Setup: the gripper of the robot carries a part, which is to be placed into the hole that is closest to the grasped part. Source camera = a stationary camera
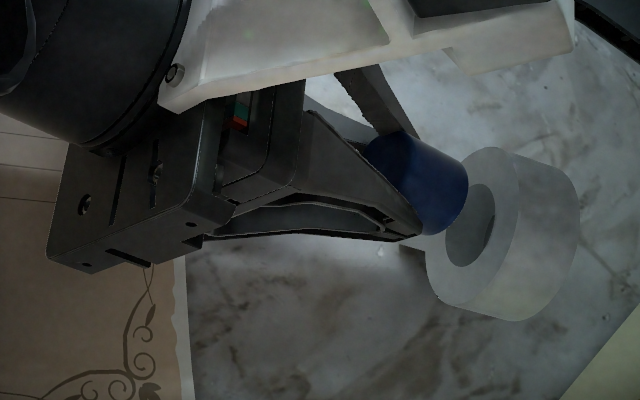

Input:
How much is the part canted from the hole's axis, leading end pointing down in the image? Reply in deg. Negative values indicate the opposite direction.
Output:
+7
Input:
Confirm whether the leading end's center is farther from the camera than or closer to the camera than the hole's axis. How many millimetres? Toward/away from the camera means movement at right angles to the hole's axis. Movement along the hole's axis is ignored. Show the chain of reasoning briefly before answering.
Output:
Leading end at (437,196), hole at (469,225)
Gap along the axis ≈ 14.5 mm
Pushed straight in, it lands at (475,208)
Its miss has a component of 0.6 px closer to the camera
Scale that way ≈ 1.63 px/mm
Offset = 0.6 / 1.63 = 0.4 mm
Answer: Closer, 0.4 mm
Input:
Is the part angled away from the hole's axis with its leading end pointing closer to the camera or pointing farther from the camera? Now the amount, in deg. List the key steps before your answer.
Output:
If it were straight, the part would be seen about 61° from end-on
It's seen about 49° from end-on
Its tail end leans 61 - 49 = 12° closer to the camera, so its leading end points farther from the camera
Answer: Farther, 12°
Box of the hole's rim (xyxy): [445, 183, 495, 267]
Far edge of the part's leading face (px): (411,188)
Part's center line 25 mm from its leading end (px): (381,168)
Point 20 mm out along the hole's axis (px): (416,208)
